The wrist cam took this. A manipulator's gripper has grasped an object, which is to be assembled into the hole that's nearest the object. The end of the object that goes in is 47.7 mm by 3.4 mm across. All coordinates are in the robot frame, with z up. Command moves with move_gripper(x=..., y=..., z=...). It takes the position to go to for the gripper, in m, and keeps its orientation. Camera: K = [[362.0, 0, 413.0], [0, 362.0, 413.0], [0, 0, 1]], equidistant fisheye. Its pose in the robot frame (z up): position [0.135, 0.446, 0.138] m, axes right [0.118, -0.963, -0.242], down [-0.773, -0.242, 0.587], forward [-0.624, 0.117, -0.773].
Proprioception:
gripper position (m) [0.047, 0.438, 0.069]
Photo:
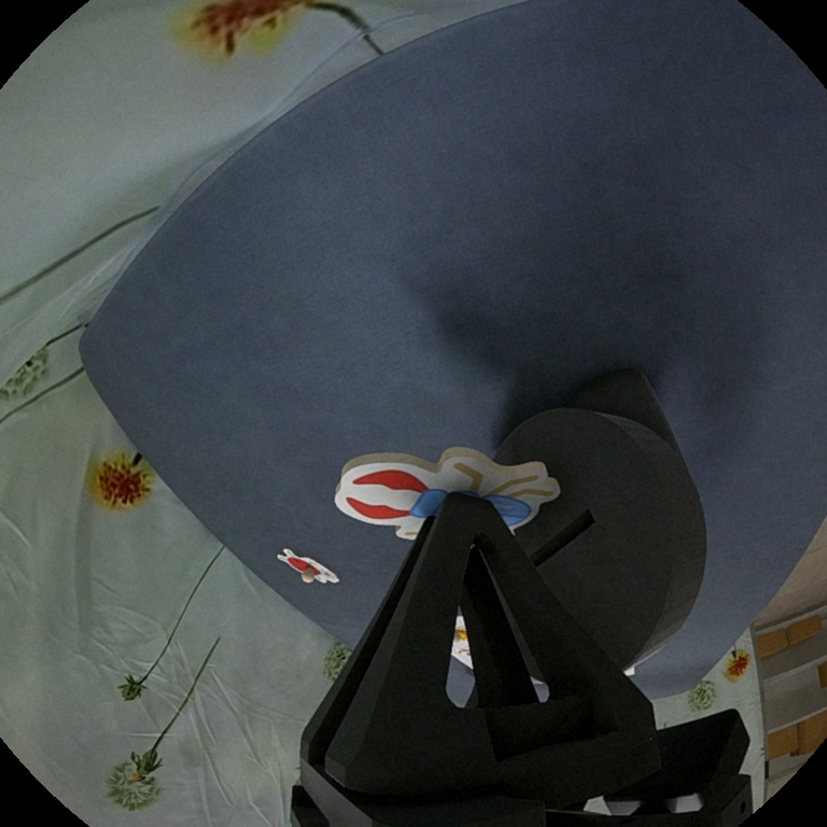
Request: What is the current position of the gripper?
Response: [0.047, 0.438, 0.069]

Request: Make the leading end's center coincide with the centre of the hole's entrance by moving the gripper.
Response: move_gripper(x=0.040, y=0.430, z=0.079)
